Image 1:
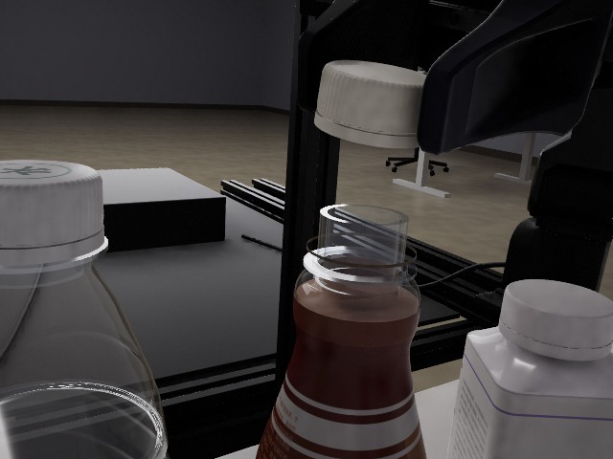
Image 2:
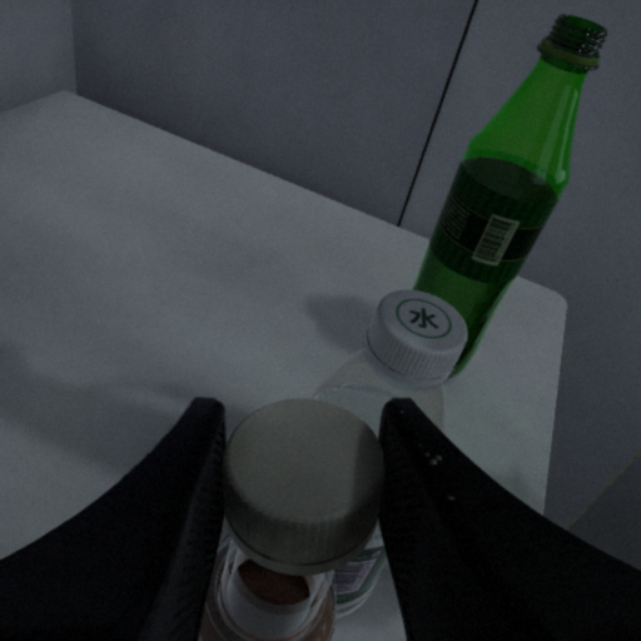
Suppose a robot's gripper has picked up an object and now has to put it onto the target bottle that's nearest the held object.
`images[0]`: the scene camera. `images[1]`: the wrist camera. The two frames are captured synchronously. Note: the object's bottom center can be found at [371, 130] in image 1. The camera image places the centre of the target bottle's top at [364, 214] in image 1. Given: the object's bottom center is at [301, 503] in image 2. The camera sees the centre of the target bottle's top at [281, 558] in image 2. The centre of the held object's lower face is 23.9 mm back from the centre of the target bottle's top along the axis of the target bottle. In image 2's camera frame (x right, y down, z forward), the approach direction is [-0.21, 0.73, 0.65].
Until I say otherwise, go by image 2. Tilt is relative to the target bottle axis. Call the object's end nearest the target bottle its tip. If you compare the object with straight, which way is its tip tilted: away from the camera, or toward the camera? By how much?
Toward the camera, 2 degrees
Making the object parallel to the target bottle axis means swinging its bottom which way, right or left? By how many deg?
left, 10°
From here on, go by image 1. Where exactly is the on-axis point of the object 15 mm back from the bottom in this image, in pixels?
[381, 75]
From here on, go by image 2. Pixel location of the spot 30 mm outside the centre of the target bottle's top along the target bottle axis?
[306, 488]
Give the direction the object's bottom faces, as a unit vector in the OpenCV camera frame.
[-0.05, 0.80, 0.60]
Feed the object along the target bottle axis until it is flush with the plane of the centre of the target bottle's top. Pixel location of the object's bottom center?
[282, 557]
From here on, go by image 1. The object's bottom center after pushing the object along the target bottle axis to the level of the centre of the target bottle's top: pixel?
[363, 214]
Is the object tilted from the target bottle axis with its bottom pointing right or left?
left
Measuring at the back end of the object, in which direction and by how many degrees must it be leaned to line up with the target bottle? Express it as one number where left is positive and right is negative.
+6°
